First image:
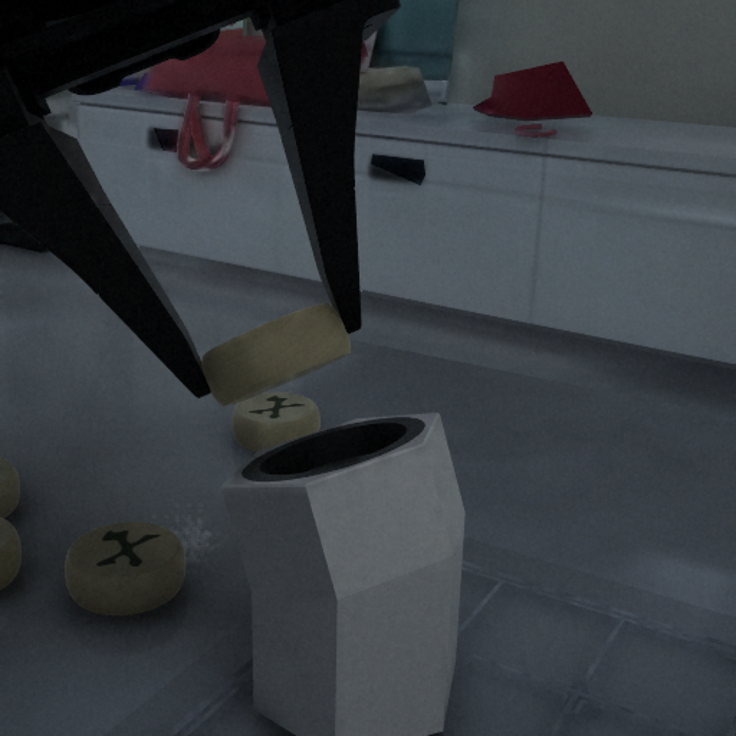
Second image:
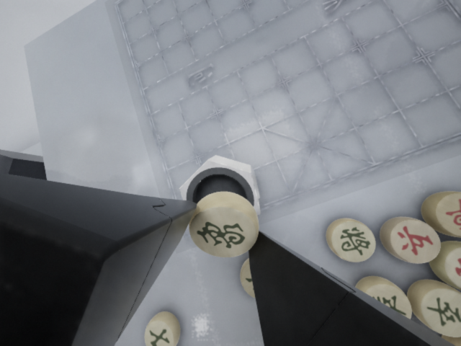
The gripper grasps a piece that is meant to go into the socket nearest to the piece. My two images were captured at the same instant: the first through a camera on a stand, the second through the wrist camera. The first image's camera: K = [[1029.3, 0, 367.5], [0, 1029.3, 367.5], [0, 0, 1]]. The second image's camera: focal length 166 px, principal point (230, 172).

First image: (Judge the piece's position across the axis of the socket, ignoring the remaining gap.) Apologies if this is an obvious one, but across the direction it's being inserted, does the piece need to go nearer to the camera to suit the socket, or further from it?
further
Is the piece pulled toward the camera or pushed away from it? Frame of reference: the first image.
pulled
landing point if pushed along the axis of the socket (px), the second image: (229, 203)
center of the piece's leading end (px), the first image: (287, 380)
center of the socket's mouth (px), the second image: (219, 201)
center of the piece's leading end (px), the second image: (225, 216)
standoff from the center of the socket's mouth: 20 mm
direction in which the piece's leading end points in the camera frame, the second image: [0.07, -0.42, 0.90]
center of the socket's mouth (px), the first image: (333, 447)
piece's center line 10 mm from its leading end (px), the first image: (271, 342)
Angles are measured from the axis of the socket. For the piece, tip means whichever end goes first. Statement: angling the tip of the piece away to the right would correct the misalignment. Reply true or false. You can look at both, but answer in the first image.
false
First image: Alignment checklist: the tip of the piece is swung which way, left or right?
right
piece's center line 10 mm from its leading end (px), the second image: (223, 229)
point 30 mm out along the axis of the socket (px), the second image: (209, 223)
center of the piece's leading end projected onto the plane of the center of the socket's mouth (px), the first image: (308, 456)
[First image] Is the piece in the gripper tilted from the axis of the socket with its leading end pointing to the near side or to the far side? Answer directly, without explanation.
near side
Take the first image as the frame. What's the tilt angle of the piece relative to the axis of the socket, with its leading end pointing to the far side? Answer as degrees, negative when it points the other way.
-10
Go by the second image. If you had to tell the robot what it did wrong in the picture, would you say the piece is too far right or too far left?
I'd say it's too far right.
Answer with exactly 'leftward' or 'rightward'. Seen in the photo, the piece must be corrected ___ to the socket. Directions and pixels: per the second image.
leftward
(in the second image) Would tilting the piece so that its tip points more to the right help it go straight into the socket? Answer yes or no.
yes
